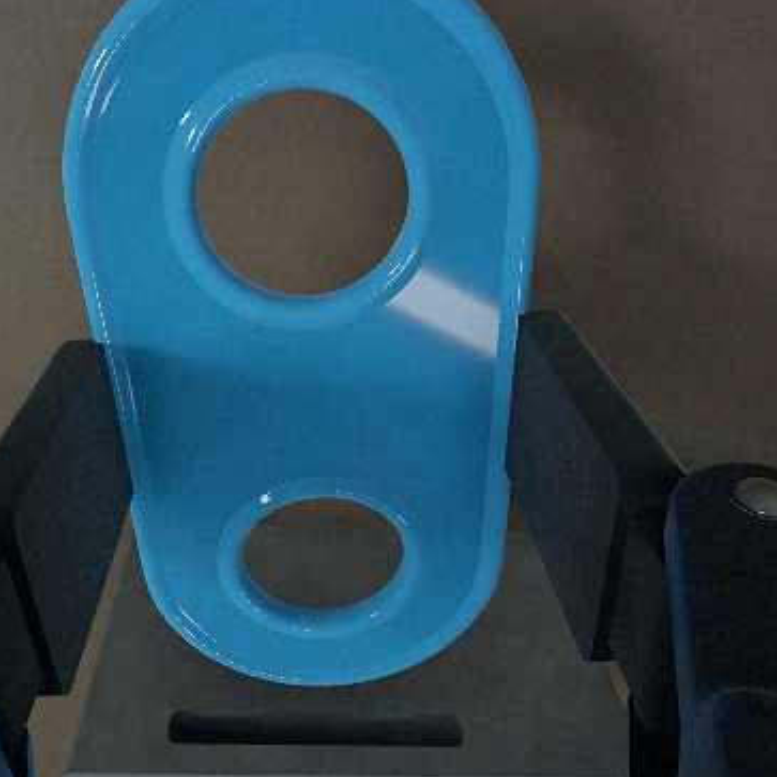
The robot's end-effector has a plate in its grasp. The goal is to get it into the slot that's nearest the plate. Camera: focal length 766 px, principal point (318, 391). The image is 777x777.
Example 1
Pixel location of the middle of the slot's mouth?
(316, 728)
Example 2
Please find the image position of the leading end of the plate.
(331, 678)
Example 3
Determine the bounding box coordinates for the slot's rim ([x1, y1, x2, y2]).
[165, 710, 466, 747]
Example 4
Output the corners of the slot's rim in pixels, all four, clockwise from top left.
(170, 710), (459, 714), (466, 747), (165, 743)
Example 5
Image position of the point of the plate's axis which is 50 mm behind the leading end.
(314, 415)
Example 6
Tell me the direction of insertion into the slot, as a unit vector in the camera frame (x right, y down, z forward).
[-0.06, 0.87, 0.49]
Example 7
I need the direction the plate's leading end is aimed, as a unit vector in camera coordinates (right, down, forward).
[0.05, 0.86, 0.50]
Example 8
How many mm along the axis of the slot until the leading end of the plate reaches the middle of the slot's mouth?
11.2 mm
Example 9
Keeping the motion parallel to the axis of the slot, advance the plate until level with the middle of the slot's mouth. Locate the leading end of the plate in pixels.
(326, 724)
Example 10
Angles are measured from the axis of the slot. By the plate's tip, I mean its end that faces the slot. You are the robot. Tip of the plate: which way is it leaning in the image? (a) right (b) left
a
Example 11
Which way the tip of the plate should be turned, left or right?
It should be turned to the left.
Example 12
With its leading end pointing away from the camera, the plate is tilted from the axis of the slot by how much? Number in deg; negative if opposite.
1
